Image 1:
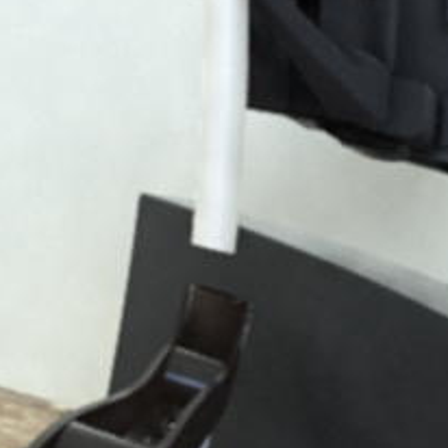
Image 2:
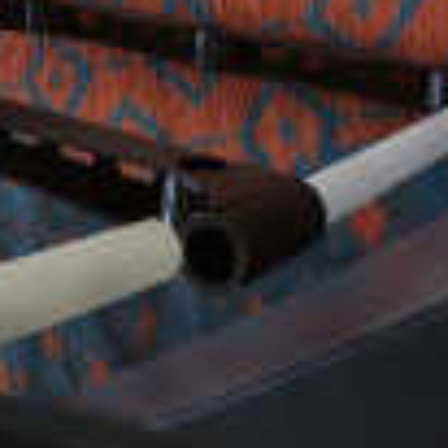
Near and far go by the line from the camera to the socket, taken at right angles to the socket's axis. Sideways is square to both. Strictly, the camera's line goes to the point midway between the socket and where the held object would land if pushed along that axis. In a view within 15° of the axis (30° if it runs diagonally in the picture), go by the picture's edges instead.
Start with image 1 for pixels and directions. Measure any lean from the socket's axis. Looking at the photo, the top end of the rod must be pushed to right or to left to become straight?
right
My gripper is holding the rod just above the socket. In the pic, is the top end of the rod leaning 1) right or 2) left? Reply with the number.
2
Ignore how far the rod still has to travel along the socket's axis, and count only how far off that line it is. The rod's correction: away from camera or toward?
Away from the camera.
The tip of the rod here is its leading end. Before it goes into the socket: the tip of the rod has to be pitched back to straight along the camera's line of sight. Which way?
Away from the lens
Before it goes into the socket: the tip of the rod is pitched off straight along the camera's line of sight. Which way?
Toward the lens
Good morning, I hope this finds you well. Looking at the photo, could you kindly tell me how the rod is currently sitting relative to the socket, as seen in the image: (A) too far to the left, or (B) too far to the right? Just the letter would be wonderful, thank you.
A
